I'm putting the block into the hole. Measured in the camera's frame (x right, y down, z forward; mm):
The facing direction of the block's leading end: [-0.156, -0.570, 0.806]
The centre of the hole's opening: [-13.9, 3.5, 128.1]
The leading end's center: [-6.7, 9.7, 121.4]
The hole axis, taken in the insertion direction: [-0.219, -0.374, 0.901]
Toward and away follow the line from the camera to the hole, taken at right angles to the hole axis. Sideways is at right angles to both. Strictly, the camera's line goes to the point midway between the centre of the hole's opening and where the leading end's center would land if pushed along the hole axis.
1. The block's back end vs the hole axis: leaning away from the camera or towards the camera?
away
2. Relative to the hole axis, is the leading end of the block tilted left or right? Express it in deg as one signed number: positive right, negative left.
7
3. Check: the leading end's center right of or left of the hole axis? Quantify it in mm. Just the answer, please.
4.1 mm right
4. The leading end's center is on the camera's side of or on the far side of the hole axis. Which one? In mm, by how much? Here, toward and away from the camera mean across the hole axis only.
4.3 mm to the far side
